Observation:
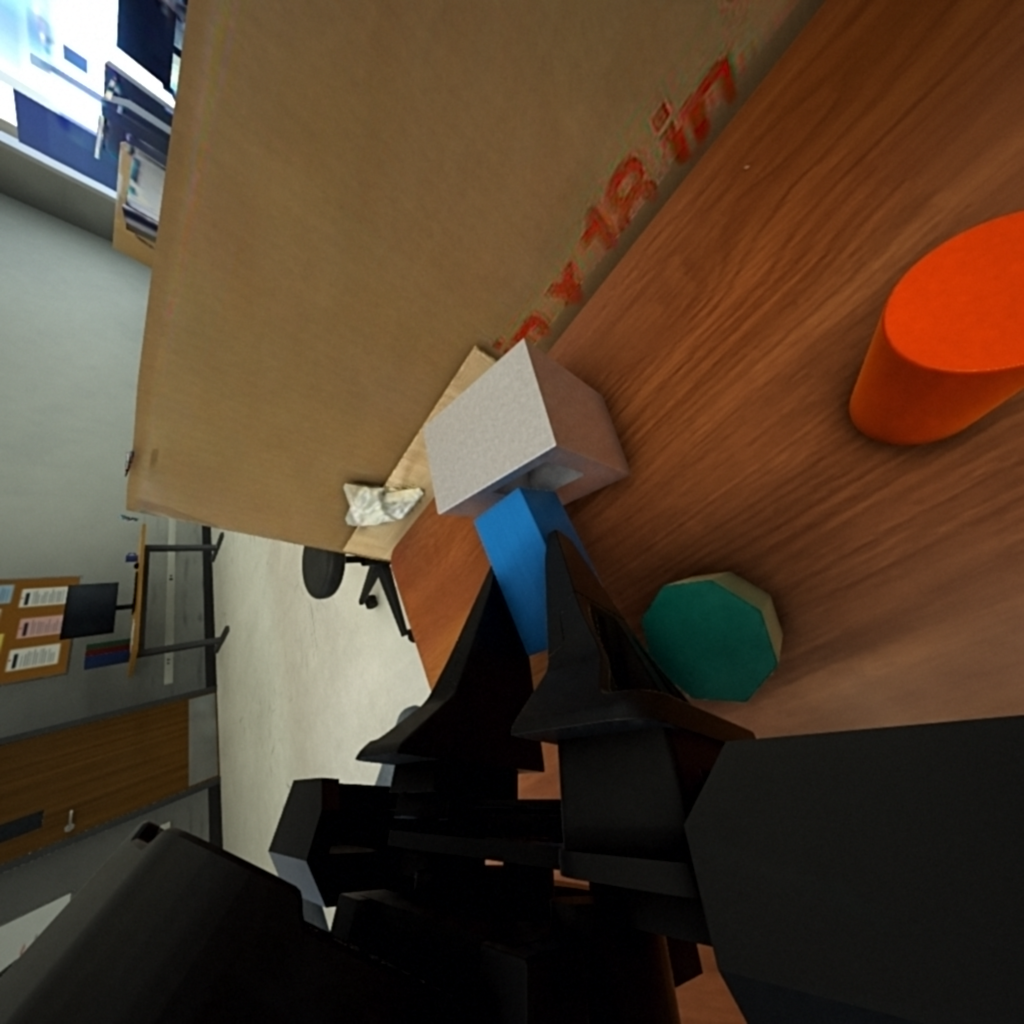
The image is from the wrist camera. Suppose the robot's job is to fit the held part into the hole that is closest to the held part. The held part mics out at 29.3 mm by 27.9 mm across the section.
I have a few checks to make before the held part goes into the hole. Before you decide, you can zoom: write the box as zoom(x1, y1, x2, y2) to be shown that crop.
zoom(440, 410, 660, 630)
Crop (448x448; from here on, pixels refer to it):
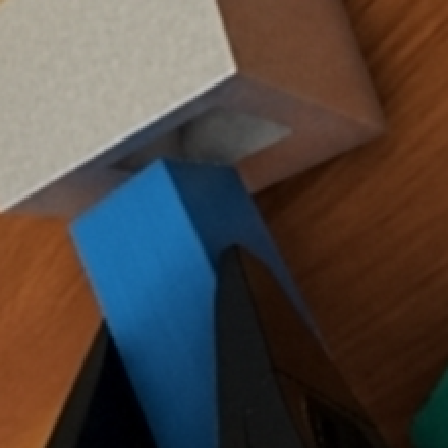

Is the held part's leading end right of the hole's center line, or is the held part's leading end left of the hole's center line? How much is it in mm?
12.9 mm left

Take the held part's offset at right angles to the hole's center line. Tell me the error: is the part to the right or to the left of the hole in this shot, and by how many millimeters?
To the left, 12.9 millimeters

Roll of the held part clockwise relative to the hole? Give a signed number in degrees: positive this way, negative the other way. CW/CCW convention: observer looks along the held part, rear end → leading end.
2

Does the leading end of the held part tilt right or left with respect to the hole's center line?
Left

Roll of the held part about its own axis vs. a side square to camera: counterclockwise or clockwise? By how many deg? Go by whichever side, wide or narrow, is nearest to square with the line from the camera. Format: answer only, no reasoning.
32 degrees counterclockwise

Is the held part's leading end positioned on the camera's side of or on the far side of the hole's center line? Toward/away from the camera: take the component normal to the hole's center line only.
Far side

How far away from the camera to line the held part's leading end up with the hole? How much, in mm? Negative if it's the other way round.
-5.8

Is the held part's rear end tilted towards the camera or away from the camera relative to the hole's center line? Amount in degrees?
1 degree towards
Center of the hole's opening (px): (203, 148)
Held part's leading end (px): (153, 193)
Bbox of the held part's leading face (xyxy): [66, 155, 235, 224]
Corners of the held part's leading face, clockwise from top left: (66, 224), (159, 155), (235, 164), (148, 223)
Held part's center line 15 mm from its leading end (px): (180, 254)
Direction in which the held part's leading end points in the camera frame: [-0.39, -0.87, 0.30]
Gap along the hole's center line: 5.0 mm
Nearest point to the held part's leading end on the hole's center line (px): (209, 170)
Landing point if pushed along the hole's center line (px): (148, 172)
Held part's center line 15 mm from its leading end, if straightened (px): (169, 258)
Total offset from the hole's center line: 14.1 mm
